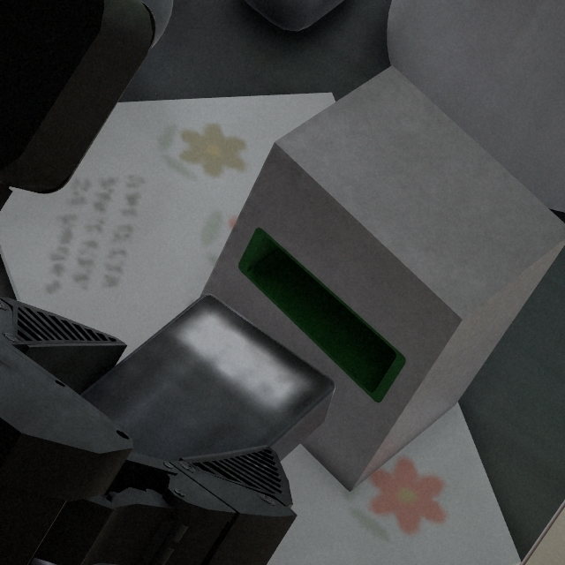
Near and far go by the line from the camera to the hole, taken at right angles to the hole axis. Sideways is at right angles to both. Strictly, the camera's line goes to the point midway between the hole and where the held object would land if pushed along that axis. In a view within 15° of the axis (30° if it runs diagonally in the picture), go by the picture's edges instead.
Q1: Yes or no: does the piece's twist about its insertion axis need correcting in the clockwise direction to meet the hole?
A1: Yes
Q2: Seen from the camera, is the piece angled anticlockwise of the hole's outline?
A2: Yes
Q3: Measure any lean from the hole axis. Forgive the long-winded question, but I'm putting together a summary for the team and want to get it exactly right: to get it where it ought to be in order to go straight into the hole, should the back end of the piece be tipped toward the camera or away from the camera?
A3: Toward
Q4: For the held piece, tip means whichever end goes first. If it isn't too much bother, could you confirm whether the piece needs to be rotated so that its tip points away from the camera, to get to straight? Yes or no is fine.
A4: Yes
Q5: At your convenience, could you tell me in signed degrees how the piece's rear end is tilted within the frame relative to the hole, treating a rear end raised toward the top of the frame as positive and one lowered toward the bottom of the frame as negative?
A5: -3°
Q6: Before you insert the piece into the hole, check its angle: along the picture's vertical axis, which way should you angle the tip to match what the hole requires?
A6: Down
